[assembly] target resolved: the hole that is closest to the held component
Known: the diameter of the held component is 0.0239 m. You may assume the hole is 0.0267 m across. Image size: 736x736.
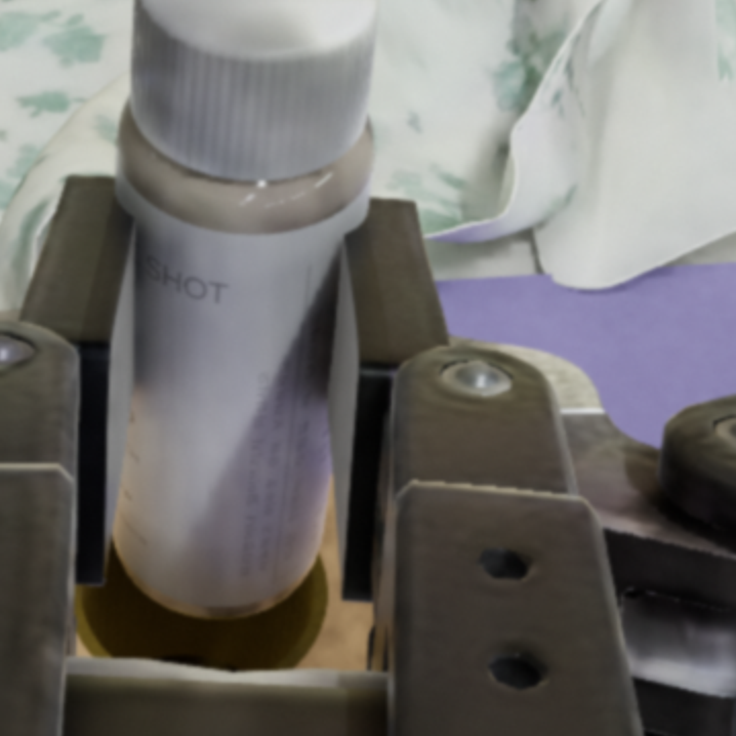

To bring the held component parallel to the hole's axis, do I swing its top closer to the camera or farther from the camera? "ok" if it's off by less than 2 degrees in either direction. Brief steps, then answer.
If it were straight, the held component would be seen about 37° from end-on
It's seen about 36° from end-on
Its top leans 37 - 36 = 1° closer to the camera, so its bottom points farther from the camera
Answer: ok
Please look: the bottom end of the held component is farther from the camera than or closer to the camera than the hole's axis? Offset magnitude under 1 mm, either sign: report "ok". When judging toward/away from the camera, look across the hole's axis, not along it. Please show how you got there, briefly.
Bottom at (216, 535), hole at (197, 585)
Gap along the axis ≈ 5.2 mm
Pushed straight in, it lands at (213, 564)
Its miss has a component of 22.3 px farther from the camera
Scale that way ≈ 7.33 px/mm
Offset = 22.3 / 7.33 = 3.0 mm
Answer: Farther
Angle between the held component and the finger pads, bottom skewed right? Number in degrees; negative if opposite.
0
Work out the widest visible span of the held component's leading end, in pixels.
205 px
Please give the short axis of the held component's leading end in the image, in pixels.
170 px
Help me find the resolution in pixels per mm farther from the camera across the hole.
7.4
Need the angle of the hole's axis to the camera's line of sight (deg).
36 degrees
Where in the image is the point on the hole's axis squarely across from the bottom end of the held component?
(200, 556)
